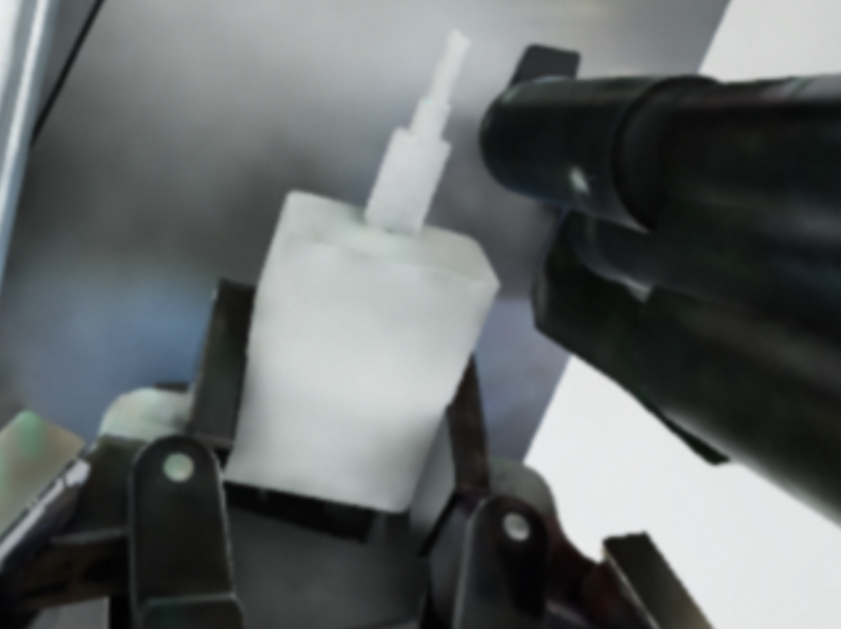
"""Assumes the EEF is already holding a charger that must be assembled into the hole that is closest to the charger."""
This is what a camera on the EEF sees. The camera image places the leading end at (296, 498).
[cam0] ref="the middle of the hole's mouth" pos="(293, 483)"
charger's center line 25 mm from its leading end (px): (335, 388)
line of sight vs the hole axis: 51.8°
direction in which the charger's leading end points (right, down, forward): [-0.32, 0.91, 0.27]
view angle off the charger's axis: 51.9°
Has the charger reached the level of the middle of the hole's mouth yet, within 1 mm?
yes
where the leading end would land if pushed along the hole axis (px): (295, 499)
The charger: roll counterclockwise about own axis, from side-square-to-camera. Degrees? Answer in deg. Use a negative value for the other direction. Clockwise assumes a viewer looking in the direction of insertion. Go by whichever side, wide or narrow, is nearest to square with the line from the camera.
+14.7
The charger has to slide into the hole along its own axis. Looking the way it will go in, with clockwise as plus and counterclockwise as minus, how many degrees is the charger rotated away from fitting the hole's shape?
-9.0°
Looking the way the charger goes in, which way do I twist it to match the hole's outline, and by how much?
Clockwise, 9.0°
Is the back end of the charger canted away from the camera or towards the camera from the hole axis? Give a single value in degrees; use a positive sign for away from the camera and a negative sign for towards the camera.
+0.9
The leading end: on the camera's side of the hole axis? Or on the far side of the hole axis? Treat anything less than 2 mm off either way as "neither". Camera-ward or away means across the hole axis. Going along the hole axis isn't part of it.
camera's side
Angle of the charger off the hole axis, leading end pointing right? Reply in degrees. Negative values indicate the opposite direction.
-0.9
